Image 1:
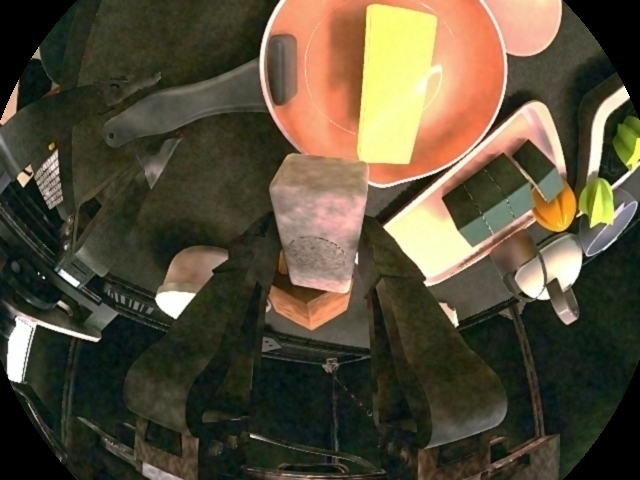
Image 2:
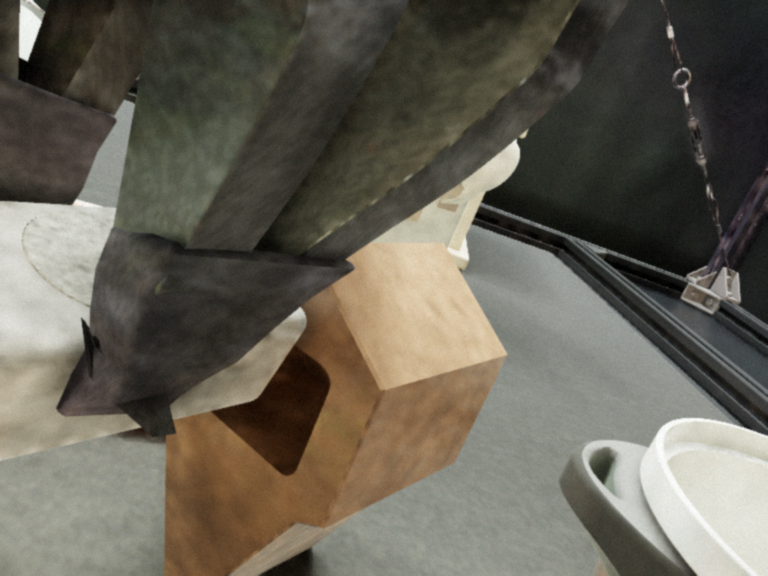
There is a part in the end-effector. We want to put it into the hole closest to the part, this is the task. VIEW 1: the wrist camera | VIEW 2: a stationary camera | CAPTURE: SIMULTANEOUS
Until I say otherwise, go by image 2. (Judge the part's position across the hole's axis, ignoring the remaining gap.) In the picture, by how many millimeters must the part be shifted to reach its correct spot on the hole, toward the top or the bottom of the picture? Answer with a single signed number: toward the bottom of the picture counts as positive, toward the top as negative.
+14 mm

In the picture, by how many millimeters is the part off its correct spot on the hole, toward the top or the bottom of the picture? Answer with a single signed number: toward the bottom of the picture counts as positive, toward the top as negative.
-14 mm

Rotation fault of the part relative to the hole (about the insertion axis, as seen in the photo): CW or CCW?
CW

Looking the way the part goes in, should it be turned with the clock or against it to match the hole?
Against it
